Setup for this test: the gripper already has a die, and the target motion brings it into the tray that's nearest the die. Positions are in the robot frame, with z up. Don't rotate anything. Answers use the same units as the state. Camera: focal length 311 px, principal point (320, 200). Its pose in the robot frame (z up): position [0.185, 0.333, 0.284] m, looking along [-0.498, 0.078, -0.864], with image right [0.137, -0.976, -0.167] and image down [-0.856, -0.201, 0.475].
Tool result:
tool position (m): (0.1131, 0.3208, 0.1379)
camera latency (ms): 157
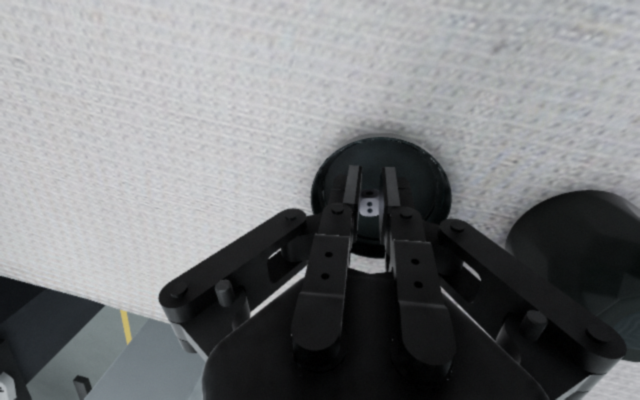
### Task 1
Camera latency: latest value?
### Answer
157 ms
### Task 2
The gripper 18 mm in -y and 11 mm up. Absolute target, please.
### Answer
(0.1131, 0.3028, 0.1489)
